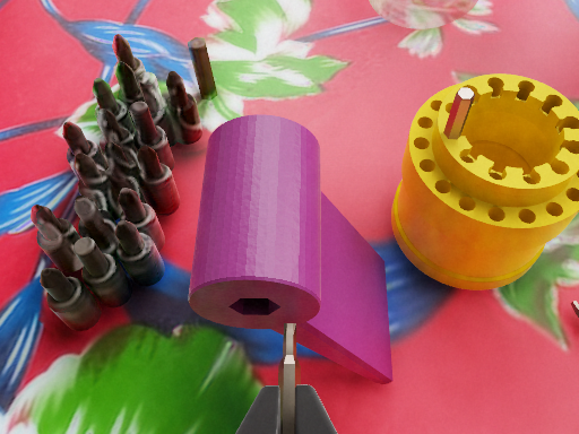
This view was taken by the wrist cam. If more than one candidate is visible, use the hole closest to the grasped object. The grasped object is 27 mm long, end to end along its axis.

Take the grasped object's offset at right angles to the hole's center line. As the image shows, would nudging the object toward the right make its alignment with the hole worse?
Yes
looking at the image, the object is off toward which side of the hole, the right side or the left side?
the right side
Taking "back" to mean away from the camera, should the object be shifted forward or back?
forward
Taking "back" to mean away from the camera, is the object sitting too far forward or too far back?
too far back
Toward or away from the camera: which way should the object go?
Toward the camera
